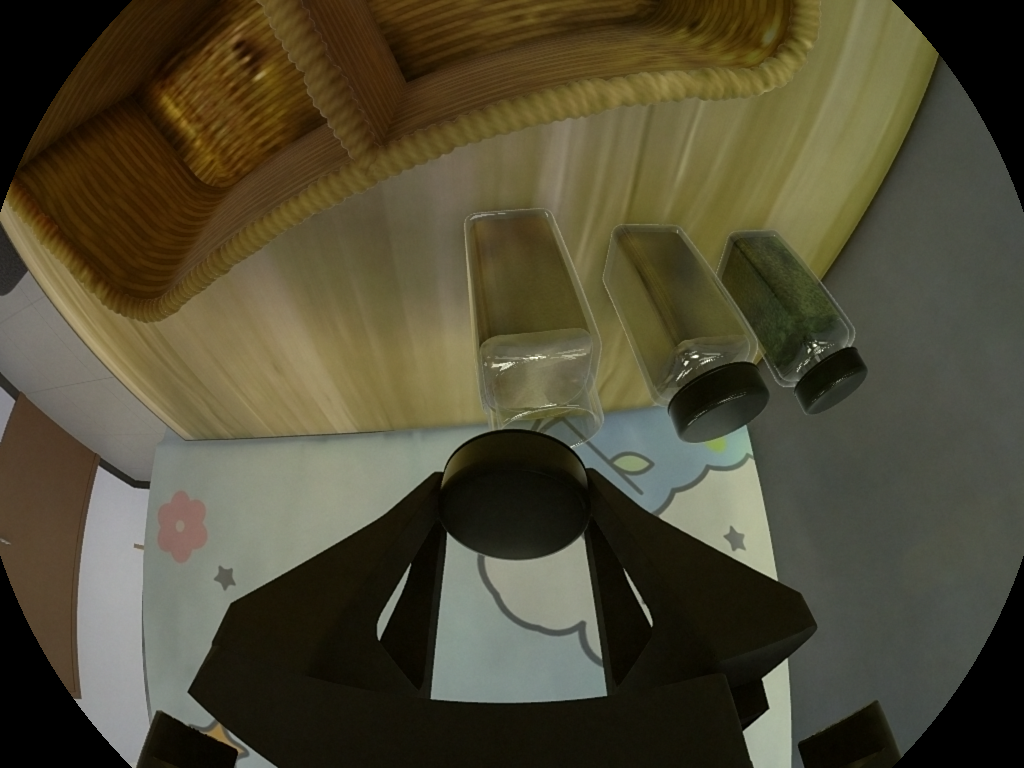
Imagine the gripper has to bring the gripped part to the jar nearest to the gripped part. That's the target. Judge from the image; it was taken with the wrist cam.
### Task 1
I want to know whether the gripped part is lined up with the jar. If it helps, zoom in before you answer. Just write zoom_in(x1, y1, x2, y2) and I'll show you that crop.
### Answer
zoom_in(340, 270, 680, 610)
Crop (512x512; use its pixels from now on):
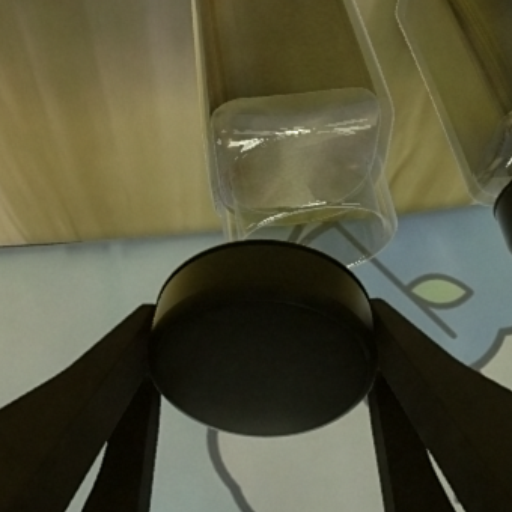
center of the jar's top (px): [314, 247]
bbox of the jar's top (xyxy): [226, 202, 398, 282]
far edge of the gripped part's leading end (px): [273, 393]
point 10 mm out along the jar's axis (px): [323, 290]
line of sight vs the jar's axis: 65 deg
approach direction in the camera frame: [-0.13, -0.82, 0.55]
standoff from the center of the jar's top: 16 mm
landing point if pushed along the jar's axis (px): [253, 253]
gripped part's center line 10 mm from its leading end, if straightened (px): [271, 374]

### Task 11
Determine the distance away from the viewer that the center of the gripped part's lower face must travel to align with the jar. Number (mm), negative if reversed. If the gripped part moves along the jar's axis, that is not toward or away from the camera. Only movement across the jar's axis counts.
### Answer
2

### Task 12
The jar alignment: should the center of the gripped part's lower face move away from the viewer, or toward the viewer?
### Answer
away

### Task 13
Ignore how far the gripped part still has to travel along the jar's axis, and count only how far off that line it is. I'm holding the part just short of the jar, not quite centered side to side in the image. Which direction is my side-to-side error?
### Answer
Leftward.

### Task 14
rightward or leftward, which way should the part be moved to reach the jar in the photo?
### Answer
rightward

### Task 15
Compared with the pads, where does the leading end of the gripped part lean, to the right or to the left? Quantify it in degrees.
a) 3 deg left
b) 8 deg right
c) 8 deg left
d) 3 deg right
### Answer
d

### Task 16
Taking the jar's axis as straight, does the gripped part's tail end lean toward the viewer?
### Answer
yes

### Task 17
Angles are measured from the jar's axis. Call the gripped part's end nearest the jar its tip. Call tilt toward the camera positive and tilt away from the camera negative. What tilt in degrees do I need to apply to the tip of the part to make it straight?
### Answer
+29°

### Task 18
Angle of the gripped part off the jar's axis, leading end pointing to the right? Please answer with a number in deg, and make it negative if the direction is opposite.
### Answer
6
